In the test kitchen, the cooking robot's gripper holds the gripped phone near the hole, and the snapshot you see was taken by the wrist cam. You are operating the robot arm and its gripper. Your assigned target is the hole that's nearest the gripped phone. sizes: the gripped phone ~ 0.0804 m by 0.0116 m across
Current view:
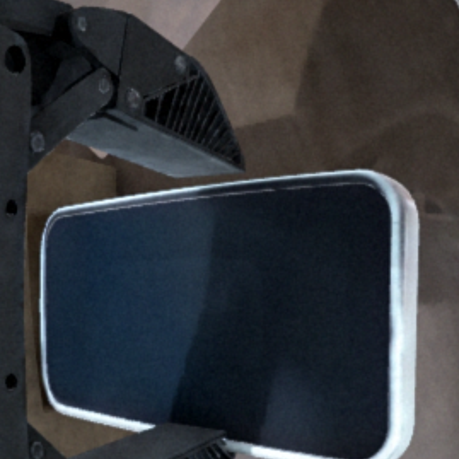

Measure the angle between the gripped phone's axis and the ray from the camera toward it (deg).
33 degrees
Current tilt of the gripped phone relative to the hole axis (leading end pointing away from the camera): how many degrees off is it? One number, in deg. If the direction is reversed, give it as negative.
11
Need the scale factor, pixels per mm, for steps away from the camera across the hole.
1.7
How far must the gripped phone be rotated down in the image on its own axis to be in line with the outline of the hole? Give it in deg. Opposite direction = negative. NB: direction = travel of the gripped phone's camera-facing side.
1
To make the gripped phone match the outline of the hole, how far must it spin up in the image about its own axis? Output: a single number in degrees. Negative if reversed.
-1
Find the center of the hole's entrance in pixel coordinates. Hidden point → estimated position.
[44, 309]
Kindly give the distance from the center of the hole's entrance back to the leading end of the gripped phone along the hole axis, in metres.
0.0041 m
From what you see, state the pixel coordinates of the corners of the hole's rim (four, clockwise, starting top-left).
[26, 207], [51, 210], [67, 407], [43, 414]
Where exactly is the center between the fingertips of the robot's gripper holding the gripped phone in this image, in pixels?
[225, 315]
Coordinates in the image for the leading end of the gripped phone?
[49, 310]
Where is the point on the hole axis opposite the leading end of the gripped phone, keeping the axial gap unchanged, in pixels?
[50, 308]
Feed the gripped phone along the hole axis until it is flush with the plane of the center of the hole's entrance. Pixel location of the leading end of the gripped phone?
[43, 311]
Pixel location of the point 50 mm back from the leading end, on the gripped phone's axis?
[123, 313]
